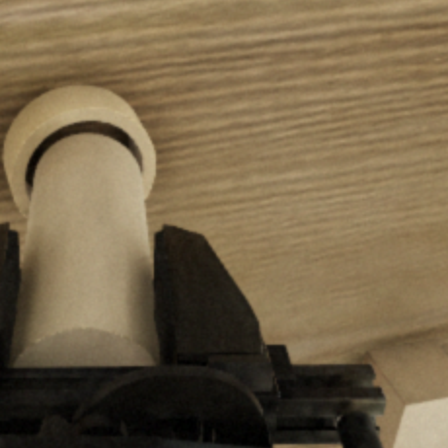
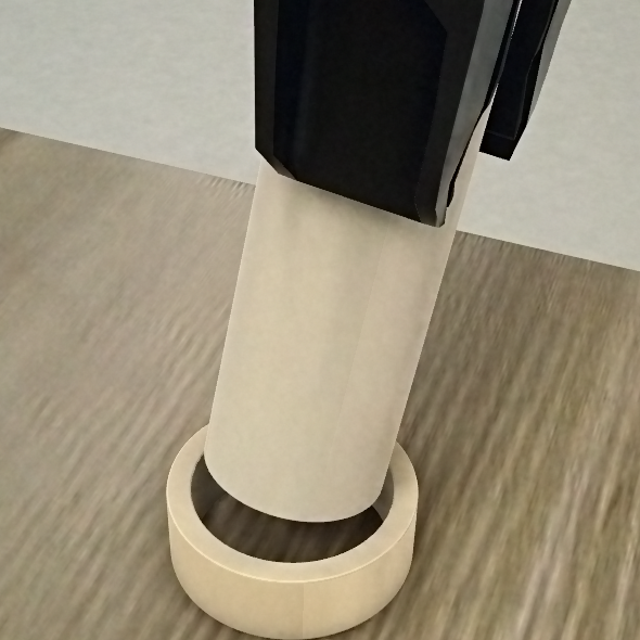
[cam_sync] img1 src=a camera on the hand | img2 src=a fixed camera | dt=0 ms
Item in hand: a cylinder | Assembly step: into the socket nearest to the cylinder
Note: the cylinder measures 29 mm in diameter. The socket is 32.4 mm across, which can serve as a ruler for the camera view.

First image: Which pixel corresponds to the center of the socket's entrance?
(85, 175)
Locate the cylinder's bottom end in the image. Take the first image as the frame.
(88, 183)
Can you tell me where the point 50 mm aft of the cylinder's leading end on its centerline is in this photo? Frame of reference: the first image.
(86, 279)
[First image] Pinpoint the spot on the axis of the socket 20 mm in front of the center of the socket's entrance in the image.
(102, 214)
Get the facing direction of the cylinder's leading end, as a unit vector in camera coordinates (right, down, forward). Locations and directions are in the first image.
[-0.02, -0.49, 0.87]
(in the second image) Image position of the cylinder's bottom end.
(293, 465)
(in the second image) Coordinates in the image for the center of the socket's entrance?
(292, 484)
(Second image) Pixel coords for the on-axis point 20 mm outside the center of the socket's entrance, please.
(293, 392)
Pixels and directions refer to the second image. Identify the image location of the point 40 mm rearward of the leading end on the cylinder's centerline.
(347, 243)
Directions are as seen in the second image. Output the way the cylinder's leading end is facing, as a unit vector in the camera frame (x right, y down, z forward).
[-0.22, 0.82, 0.53]
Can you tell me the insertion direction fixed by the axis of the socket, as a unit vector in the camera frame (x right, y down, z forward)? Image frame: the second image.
[-0.04, 0.73, 0.68]
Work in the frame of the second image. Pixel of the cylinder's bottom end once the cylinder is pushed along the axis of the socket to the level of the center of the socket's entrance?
(293, 484)
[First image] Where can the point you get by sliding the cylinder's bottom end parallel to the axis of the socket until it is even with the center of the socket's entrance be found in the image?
(84, 175)
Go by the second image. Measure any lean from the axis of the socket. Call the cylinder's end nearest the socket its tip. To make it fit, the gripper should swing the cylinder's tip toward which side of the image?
Right
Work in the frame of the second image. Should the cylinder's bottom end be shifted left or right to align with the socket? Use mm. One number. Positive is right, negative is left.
-0.2
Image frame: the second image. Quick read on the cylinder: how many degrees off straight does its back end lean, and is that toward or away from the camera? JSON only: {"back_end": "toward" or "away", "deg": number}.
{"back_end": "away", "deg": 9.7}
